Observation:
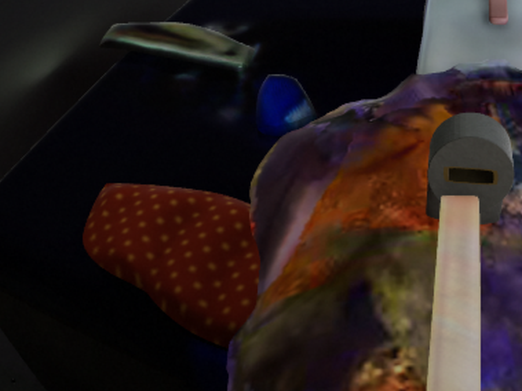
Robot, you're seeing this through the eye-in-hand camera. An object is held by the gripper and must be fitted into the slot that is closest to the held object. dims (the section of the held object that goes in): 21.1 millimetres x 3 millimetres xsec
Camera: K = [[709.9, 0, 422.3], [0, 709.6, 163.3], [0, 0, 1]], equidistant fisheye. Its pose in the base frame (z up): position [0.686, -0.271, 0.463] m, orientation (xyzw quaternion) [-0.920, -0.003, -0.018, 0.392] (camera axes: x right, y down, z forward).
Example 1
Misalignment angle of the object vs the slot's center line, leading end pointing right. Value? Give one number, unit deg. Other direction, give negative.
+0.6
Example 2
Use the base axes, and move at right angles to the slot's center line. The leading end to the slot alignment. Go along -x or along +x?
+x
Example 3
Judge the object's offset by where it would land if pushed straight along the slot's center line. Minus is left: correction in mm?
6.0 mm
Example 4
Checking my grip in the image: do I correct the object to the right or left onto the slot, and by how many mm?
Right, 6.0 mm
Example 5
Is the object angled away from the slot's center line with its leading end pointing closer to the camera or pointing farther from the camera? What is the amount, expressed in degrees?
0.8° closer
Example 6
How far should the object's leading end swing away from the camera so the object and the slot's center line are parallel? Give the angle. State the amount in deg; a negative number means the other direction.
+0.8
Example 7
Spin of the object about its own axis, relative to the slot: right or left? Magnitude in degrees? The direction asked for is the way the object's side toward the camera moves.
2.7° left
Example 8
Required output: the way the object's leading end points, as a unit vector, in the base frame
[0.08, 0.97, -0.24]
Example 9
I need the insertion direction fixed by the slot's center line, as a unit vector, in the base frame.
[0.07, 0.96, -0.26]
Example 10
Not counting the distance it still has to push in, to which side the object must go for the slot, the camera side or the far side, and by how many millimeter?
To the camera side, 1.4 mm.
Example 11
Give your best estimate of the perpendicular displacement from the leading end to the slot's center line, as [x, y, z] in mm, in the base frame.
[5.8, 0.1, 1.8]
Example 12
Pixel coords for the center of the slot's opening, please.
[470, 175]
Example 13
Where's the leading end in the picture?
[460, 197]
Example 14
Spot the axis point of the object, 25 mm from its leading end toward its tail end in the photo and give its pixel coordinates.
[459, 222]
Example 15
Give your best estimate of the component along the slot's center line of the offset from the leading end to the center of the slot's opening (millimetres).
21.1
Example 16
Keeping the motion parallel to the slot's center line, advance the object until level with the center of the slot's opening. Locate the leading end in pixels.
[460, 178]
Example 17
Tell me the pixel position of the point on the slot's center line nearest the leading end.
[471, 194]
